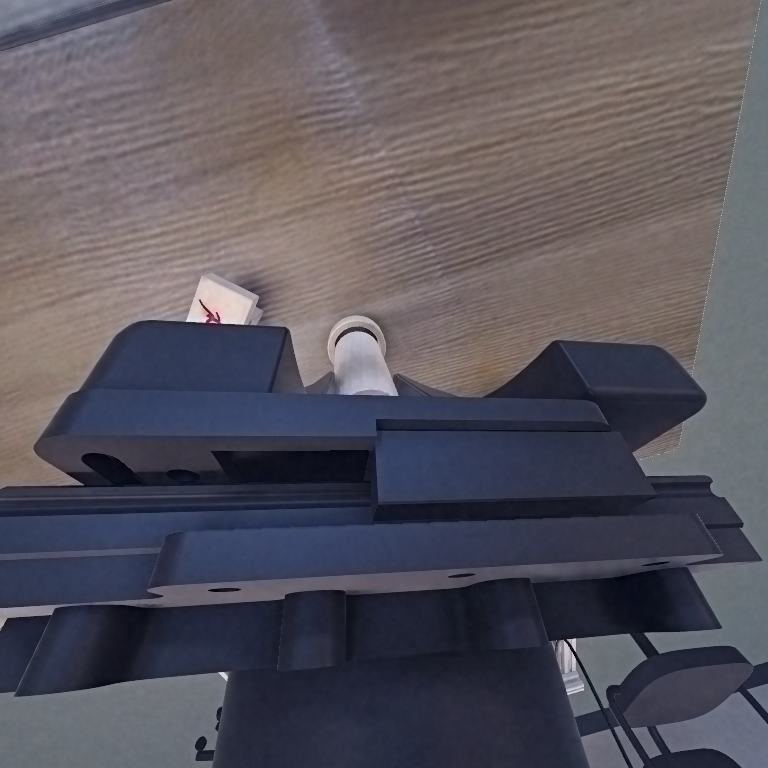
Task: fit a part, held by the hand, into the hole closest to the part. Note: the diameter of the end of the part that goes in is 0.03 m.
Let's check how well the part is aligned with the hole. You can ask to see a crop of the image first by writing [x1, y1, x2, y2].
[300, 310, 420, 430]
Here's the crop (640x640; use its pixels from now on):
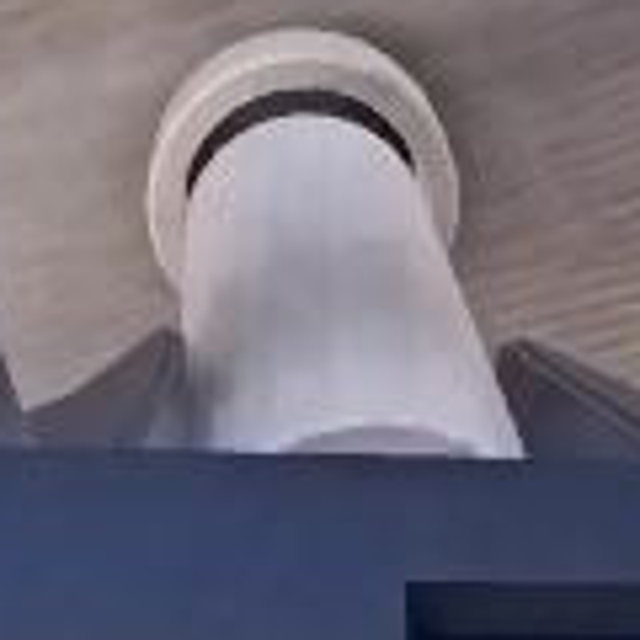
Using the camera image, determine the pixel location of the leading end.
(307, 232)
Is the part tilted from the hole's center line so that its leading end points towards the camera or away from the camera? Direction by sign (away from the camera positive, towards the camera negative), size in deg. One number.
1
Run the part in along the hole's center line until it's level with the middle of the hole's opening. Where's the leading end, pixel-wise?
(302, 190)
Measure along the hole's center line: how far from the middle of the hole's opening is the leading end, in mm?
17 mm
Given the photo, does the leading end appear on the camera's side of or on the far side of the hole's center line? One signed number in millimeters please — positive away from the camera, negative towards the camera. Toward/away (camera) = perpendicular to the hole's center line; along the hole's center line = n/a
-3
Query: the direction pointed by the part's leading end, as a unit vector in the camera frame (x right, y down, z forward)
[-0.13, -0.40, 0.91]
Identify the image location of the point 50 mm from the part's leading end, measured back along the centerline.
(333, 389)
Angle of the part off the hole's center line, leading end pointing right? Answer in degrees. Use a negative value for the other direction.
-1
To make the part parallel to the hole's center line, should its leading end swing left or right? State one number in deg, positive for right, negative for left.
1
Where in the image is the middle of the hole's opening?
(304, 208)
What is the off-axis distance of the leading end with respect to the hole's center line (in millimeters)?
3 mm
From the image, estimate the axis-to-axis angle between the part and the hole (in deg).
1°
